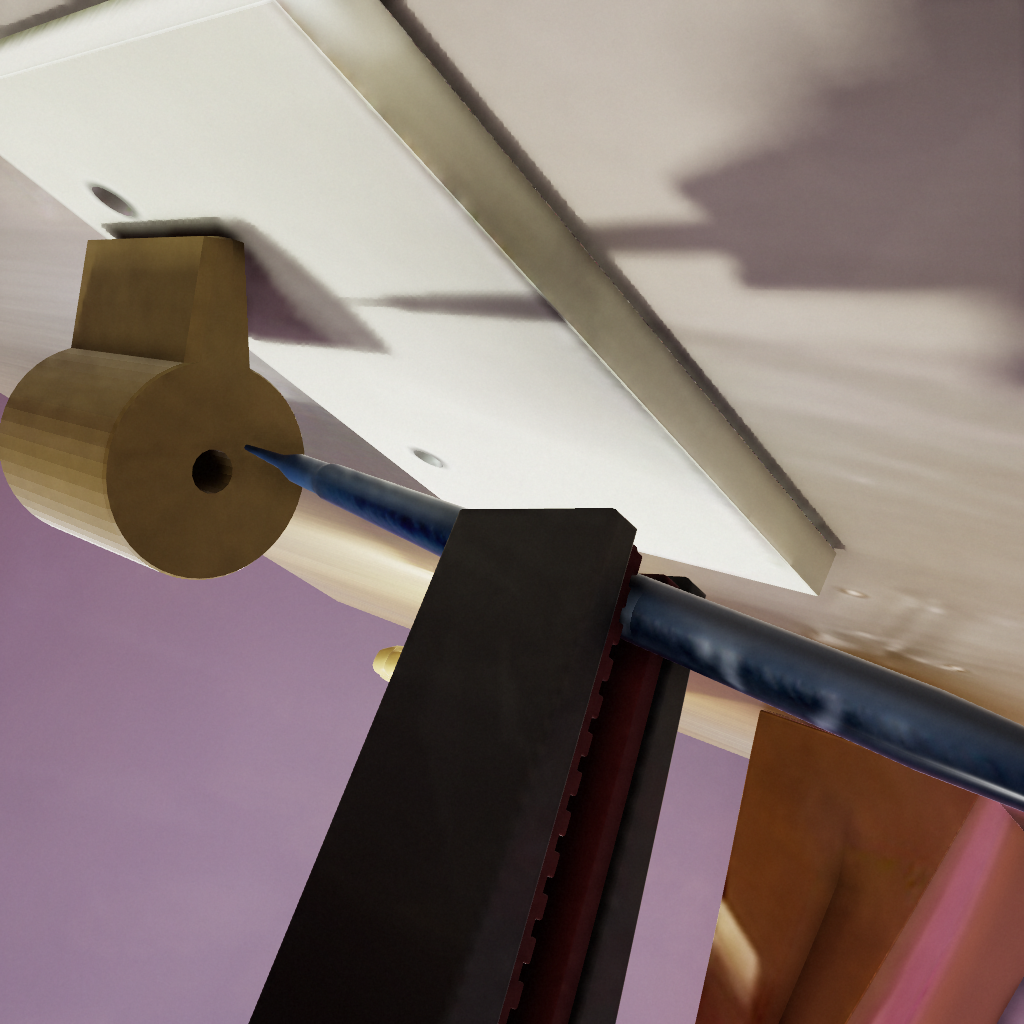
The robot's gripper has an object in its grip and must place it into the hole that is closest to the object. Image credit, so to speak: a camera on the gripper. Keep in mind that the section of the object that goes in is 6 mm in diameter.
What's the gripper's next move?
Swing the object's rear end 5.1 deg toward the top of the picture, pivoting on its leading end. Shift the object 5 mm toward the bottom of the picture and 4 mm to the near side. Then guide it straight in.

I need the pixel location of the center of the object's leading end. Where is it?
(246, 447)

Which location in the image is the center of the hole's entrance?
(212, 471)

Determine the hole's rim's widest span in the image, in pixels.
45

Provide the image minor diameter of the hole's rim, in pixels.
39

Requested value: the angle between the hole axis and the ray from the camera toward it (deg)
30.4

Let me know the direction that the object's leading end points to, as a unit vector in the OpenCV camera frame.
[-0.66, -0.24, 0.71]

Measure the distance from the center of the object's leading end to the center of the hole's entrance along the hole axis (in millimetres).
2

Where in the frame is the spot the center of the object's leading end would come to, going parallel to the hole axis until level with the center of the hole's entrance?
(241, 446)
